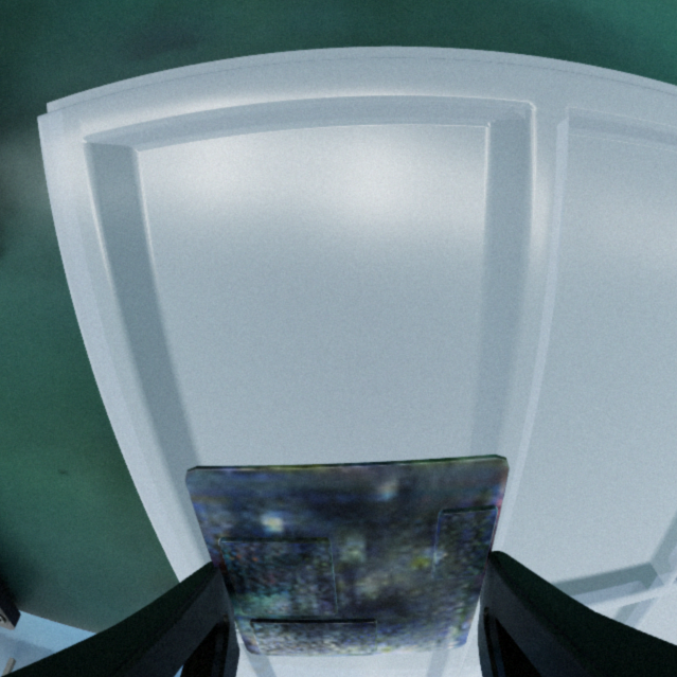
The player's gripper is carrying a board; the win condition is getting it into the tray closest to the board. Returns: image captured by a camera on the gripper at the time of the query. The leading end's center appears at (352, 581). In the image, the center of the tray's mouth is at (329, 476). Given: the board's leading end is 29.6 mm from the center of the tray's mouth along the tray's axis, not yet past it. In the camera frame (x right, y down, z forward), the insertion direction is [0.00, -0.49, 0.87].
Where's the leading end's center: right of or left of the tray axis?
Right
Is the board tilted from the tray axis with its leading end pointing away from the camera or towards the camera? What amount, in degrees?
Away, 2.5°
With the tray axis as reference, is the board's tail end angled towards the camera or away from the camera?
Towards
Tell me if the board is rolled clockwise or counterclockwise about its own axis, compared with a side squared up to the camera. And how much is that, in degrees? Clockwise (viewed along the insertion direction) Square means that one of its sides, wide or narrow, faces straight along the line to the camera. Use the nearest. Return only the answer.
Counterclockwise, 1.4°
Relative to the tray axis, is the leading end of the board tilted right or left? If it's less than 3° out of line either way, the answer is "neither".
neither
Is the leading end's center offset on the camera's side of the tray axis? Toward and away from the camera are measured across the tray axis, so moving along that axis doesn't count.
No
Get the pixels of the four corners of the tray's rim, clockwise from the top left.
(85, 140), (532, 106), (458, 629), (234, 635)
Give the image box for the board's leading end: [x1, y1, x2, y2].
[182, 452, 510, 651]
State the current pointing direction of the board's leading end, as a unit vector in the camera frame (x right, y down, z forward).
[0.00, -0.45, 0.89]
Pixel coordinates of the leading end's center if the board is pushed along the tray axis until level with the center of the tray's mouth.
(350, 488)
